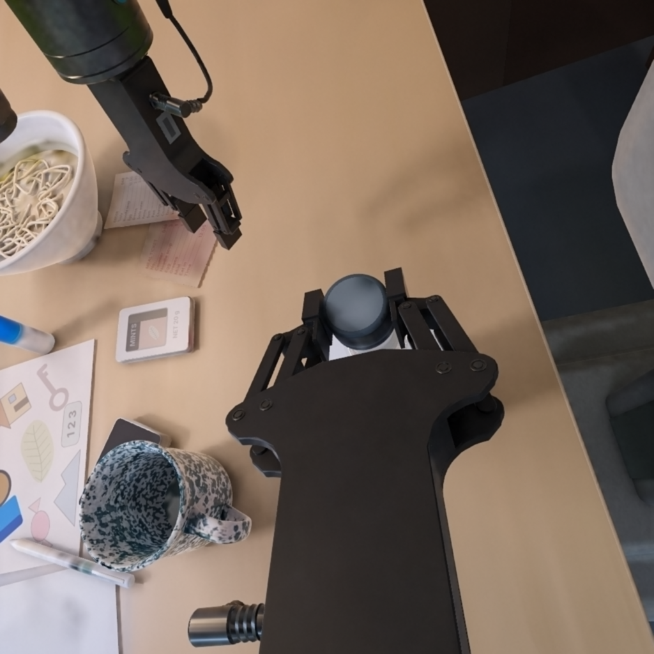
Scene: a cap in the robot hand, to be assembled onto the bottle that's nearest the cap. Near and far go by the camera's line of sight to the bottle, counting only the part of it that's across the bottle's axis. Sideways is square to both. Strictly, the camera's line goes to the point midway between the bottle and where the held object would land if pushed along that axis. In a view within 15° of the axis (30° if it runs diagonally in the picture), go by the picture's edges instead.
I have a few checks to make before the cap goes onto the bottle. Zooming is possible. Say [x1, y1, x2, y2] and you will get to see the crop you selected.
[310, 290, 410, 390]
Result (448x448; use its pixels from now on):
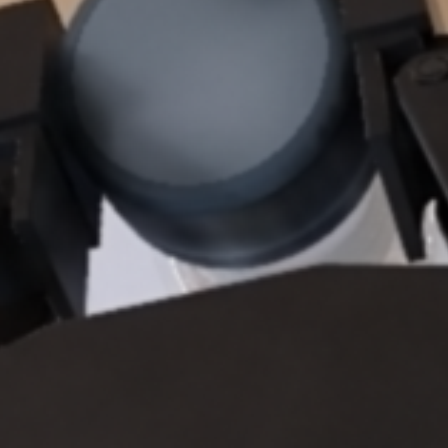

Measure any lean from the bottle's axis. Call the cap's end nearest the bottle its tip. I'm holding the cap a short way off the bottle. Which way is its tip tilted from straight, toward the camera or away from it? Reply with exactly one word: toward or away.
toward

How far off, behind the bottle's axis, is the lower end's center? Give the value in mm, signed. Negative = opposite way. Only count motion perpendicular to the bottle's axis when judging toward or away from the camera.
2.4

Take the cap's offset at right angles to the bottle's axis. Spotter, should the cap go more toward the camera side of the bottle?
Yes

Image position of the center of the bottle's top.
(265, 169)

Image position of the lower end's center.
(241, 129)

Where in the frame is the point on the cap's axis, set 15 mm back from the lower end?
(204, 72)

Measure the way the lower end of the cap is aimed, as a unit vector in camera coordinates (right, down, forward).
[0.31, 0.35, 0.88]

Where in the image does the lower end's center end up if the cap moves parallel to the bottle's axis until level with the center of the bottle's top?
(254, 151)

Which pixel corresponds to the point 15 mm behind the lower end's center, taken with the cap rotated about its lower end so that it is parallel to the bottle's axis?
(211, 77)
